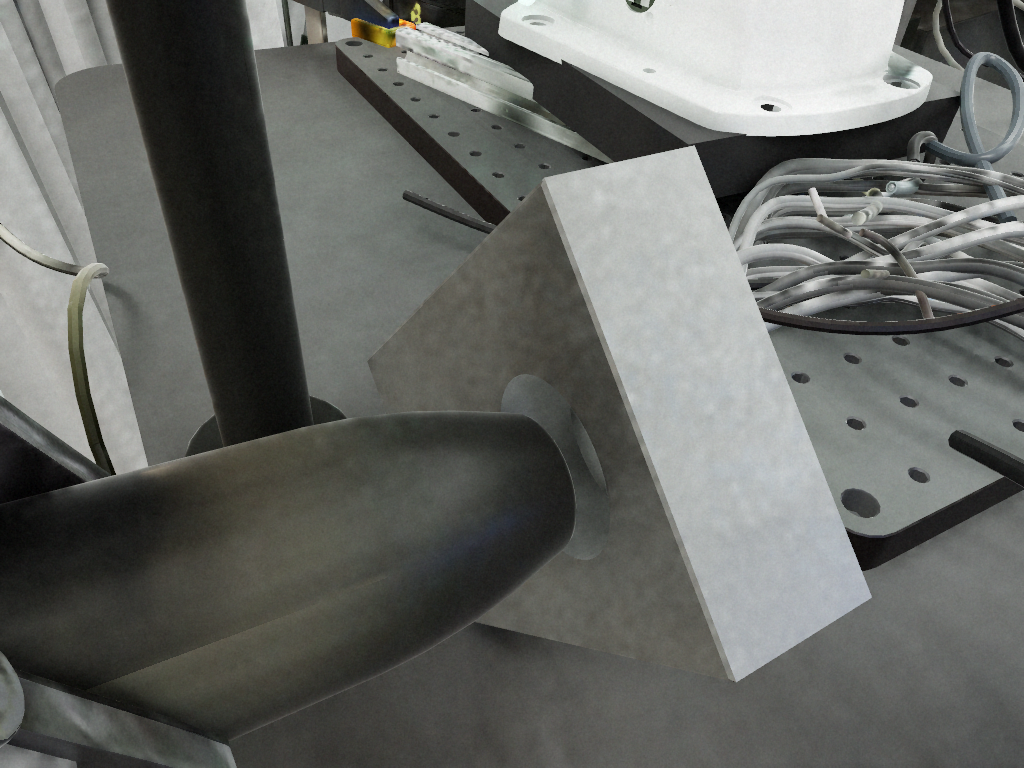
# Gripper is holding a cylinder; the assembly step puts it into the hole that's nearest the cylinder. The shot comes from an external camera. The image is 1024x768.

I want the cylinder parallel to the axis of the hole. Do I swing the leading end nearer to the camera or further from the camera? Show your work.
If it were straight, the cylinder would be seen about 65° from end-on
It's seen about 61° from end-on
Its rear end leans 65 - 61 = 4° nearer to the camera, so its leading end points further from the camera
Answer: Nearer
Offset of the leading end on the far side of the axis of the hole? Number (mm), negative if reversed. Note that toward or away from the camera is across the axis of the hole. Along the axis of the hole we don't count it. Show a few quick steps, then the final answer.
Leading end at (539, 480), hole at (550, 467)
Gap along the axis ≈ 2.2 mm
Pushed straight in, it lands at (550, 476)
Its miss has a component of 3.7 px further from the camera
Scale that way ≈ 2.48 px/mm
Offset = 3.7 / 2.48 = 1.5 mm
Answer: 1.5
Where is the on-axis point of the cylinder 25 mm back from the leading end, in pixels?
(408, 525)
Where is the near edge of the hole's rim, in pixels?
(594, 448)
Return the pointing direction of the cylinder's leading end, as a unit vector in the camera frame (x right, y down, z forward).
[0.85, -0.22, 0.48]
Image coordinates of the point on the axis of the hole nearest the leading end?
(539, 471)
